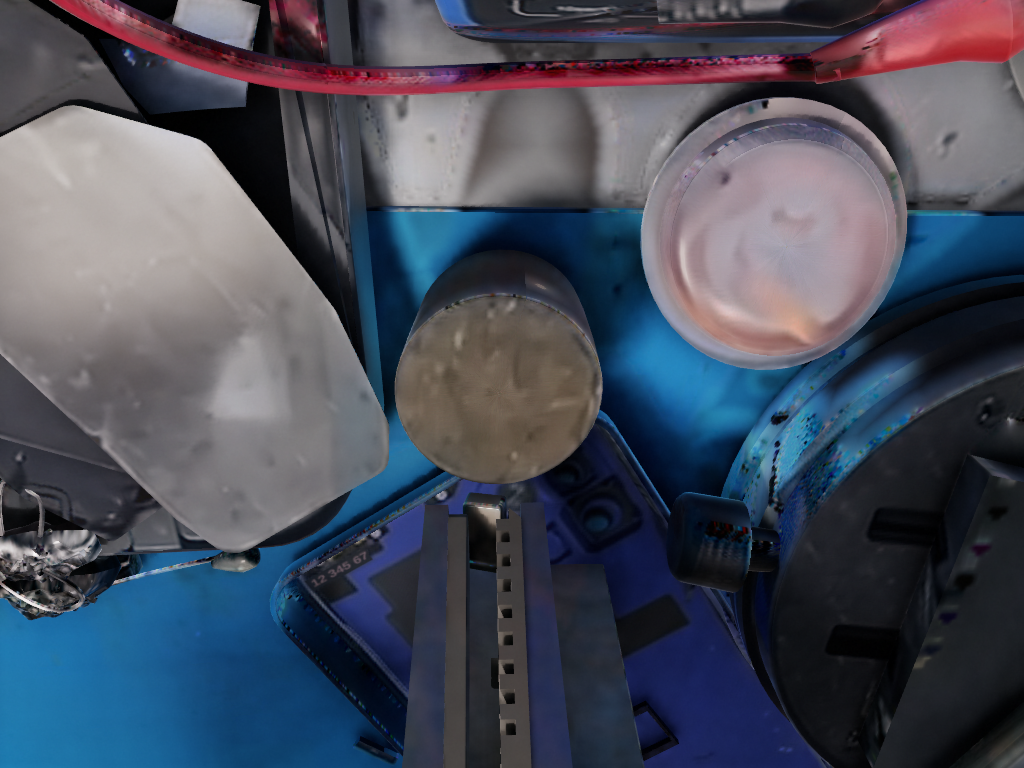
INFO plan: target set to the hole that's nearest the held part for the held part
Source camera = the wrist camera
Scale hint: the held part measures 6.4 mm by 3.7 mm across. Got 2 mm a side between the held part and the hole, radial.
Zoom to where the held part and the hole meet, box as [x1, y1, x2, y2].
[380, 410, 670, 700]
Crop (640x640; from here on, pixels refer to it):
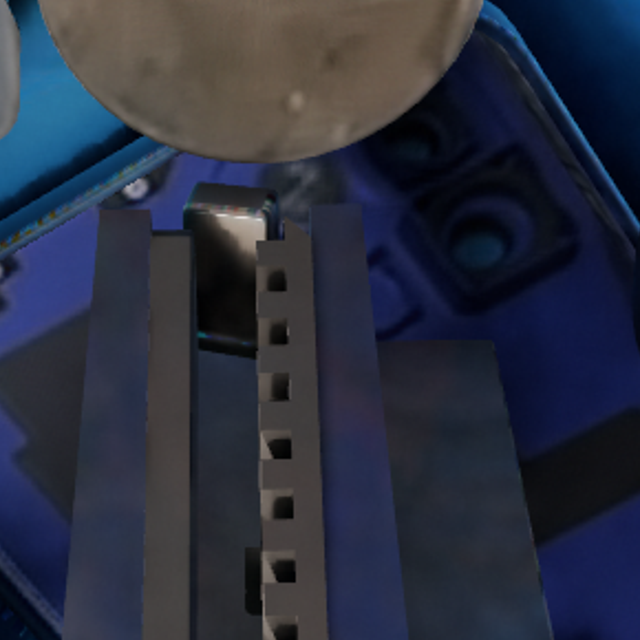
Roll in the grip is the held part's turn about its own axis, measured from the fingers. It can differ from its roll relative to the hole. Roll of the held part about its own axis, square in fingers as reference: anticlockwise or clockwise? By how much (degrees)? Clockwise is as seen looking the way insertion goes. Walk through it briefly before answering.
Across its leading end, its midline runs from [191, 338] to [274, 349]
Square in the fingers, that would run from [190, 344] to [275, 343]
So it's rolled about 13° clockwise
Final answer: 13 deg clockwise
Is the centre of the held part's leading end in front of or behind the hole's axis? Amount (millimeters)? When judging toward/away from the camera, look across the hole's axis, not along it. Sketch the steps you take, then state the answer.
Leading end at [233, 344], hole at [309, 579]
Gap along the axis ≈ 24.3 mm
Pushed straight in, it lands at [236, 597]
Its miss has a component of 17.0 px toward the viewer
Scale that way ≈ 8.94 px/mm
Offset = 17.0 / 8.94 = 1.9 mm
Final answer: 1.9 mm in front
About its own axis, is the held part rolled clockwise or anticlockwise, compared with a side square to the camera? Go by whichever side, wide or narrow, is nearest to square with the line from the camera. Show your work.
Across its leading end, its midline runs from [191, 338] to [274, 349]
Square to the camera, that would run from [190, 344] to [275, 343]
So it's rolled about 13° clockwise
Final answer: clockwise
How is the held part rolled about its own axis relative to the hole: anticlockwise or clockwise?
clockwise
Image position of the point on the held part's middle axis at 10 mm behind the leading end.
[232, 228]
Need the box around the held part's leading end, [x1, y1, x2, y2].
[185, 324, 279, 364]
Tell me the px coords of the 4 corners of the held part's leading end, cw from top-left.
[197, 324], [279, 334], [269, 364], [185, 353]
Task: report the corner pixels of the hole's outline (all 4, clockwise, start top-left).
[245, 547], [371, 545], [377, 613], [245, 615]
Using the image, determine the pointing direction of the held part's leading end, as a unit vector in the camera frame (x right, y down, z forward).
[-0.01, 0.92, 0.40]
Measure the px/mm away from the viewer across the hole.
8.8
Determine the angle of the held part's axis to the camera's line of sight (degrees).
55
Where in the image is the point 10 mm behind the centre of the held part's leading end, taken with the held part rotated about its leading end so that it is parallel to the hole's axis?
[231, 229]
